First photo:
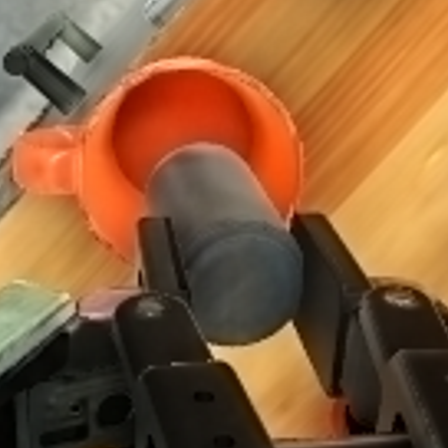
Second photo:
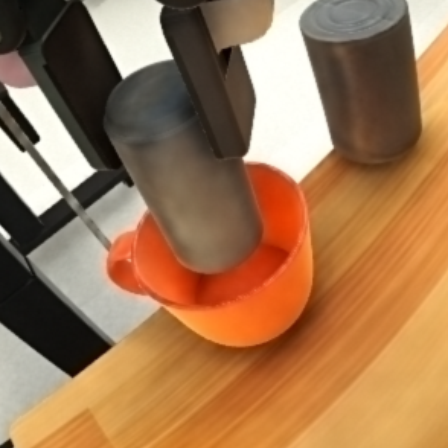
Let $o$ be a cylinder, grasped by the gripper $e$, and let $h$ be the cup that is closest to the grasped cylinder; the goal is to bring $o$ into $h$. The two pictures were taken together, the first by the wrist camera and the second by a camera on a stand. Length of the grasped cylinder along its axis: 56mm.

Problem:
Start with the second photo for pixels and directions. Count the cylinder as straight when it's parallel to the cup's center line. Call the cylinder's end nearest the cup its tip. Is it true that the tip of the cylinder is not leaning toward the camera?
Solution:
Yes
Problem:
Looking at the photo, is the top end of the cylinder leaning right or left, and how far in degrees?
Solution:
Right, 3°
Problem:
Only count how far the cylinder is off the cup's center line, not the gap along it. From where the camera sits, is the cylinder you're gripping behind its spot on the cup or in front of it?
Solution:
In front
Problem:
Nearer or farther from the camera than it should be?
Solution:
nearer
